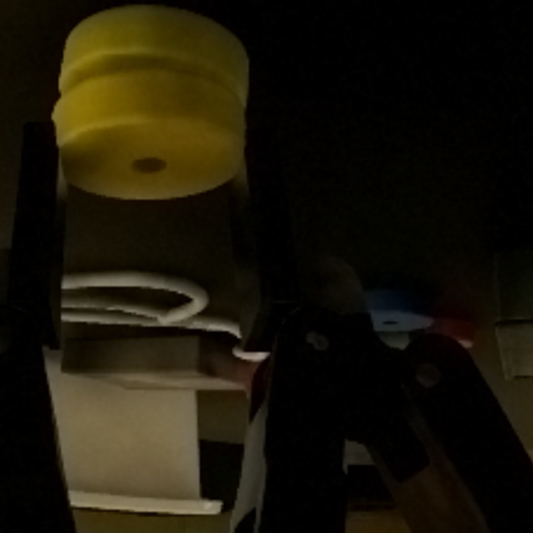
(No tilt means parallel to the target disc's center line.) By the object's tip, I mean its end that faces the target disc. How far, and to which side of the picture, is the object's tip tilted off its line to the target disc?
7° to the left

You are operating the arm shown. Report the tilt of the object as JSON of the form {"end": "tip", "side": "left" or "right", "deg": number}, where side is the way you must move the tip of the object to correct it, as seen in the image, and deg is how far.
{"end": "tip", "side": "right", "deg": 7}
